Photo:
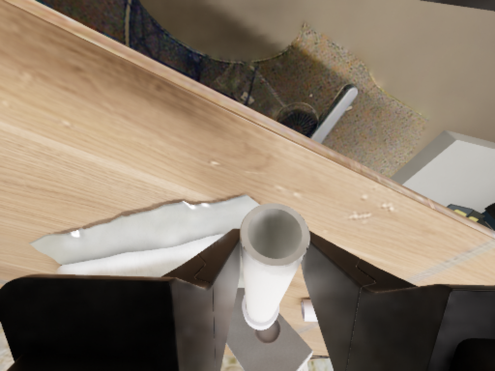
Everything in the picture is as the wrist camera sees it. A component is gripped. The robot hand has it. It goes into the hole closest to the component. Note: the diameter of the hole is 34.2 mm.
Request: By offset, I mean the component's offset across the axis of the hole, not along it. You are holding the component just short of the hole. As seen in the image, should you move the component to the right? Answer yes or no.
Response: Yes
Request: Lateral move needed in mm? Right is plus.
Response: 4.9 mm
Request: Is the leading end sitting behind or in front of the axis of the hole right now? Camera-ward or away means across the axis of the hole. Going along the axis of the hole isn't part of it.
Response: in front
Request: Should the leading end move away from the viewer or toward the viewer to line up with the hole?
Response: away
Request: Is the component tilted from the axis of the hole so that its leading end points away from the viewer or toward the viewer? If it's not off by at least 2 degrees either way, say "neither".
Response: away
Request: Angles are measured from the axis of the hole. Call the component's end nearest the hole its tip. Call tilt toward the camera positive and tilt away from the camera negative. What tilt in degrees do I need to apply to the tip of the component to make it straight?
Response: +12°
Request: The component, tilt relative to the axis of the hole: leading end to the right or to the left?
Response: left
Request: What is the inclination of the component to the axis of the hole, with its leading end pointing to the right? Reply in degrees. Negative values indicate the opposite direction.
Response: -3
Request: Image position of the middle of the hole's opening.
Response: [267, 328]
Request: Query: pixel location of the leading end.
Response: [260, 310]
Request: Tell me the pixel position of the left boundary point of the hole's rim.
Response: [254, 330]
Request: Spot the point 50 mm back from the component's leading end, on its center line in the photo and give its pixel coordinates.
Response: [261, 300]
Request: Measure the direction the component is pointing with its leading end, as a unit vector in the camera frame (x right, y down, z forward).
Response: [0.02, 0.60, 0.80]
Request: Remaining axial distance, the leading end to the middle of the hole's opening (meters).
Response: Can't tell exactly at this size: roughly 0.0870 to 0.1240 m. A closer look would settle it.
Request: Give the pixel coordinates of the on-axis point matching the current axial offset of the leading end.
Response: [262, 297]
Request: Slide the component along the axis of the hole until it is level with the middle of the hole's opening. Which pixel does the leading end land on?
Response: [265, 338]
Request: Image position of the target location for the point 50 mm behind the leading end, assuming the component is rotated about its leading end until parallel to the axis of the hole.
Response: [256, 288]
